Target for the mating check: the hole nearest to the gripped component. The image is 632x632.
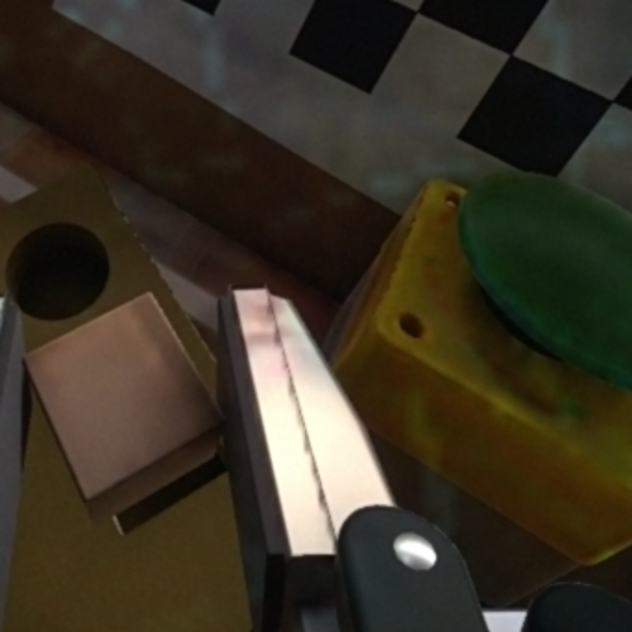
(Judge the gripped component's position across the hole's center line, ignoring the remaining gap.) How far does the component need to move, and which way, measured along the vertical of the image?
2.6 mm toward the top
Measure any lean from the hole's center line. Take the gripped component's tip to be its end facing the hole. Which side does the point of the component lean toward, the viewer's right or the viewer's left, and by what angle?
The viewer's left, 4°
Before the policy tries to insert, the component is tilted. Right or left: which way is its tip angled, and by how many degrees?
Left, 4 degrees
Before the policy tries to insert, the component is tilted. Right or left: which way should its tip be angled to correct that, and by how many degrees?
Right, 4 degrees
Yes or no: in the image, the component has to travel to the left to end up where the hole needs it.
No
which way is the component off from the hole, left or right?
left
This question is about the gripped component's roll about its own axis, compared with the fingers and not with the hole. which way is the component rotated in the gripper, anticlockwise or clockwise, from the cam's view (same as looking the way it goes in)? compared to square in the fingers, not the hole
anticlockwise
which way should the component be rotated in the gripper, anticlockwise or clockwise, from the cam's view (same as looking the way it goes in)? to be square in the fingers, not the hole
clockwise
